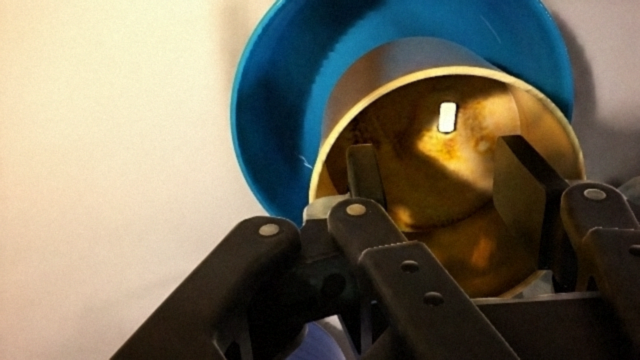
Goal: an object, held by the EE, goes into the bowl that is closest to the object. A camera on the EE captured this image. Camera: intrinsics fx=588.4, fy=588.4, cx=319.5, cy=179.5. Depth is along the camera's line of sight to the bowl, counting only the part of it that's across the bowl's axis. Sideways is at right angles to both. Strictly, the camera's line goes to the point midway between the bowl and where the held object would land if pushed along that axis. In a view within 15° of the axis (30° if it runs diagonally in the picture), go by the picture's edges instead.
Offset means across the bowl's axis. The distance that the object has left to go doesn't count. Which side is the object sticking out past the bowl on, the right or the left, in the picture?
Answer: right
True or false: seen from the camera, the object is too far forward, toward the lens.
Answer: False
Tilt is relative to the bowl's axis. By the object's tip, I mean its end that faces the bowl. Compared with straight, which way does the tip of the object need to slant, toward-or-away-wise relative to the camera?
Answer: Toward the camera
